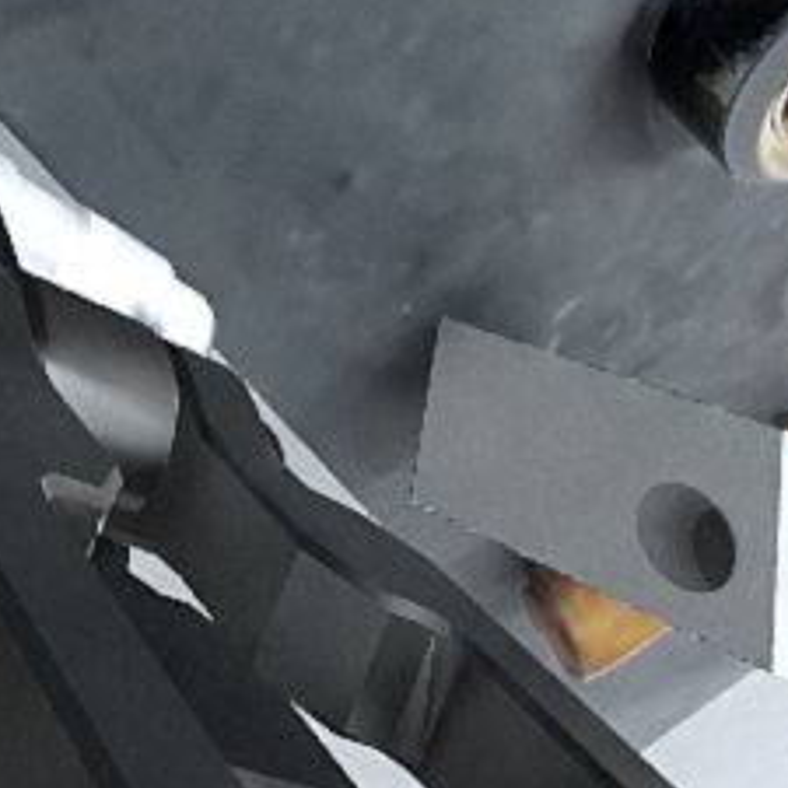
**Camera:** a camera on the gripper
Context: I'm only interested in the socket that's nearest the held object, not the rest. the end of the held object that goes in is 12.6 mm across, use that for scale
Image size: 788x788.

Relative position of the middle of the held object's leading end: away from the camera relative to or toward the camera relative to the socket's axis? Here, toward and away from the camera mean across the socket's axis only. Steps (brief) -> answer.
Leading end at (194, 345), socket at (684, 536)
Gap along the axis ≈ 129.9 mm
Pushed straight in, it lands at (652, 518)
Its miss has a component of 34.7 px away from the camera
Scale that way ≈ 6.83 px/mm
Offset = 34.7 / 6.83 = 5.1 mm
Answer: Away

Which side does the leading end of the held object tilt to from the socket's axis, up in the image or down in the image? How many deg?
Down, 10°

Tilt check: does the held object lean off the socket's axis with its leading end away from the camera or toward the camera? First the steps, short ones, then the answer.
If it were straight, the held object would be seen about 38° from end-on
It's seen about 60° from end-on
Its rear end leans 60 - 38 = 22° away from the camera, so its leading end points toward the camera
Answer: Toward
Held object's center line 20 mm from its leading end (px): (53, 255)
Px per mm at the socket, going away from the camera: 7.0
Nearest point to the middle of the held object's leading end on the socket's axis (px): (227, 367)
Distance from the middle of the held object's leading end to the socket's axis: 5.1 mm
